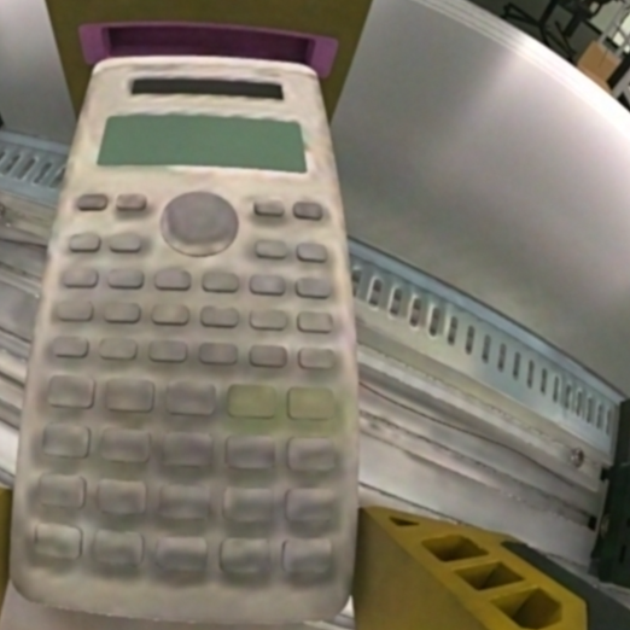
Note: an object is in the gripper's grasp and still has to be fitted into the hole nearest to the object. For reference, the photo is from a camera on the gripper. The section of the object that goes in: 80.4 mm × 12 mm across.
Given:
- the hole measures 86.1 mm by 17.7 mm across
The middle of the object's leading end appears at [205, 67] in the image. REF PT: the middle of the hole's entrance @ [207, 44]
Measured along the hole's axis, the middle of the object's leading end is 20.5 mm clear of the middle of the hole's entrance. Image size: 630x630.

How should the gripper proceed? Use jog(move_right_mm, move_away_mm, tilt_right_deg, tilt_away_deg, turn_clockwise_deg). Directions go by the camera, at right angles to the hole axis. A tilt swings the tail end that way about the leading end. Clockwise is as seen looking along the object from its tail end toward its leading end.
jog(0.3, 1.6, -1, 0, 1)
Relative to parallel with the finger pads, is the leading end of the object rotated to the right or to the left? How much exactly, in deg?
1 degree right
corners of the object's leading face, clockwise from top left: [103, 57], [308, 63], [302, 87], [108, 81]
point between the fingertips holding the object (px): [183, 522]
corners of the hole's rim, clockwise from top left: [99, 27], [317, 39], [308, 72], [105, 60]
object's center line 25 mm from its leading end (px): [204, 108]
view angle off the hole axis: 32 degrees
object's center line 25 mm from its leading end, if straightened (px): [203, 108]
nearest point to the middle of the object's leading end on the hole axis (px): [206, 71]
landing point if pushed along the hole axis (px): [207, 41]
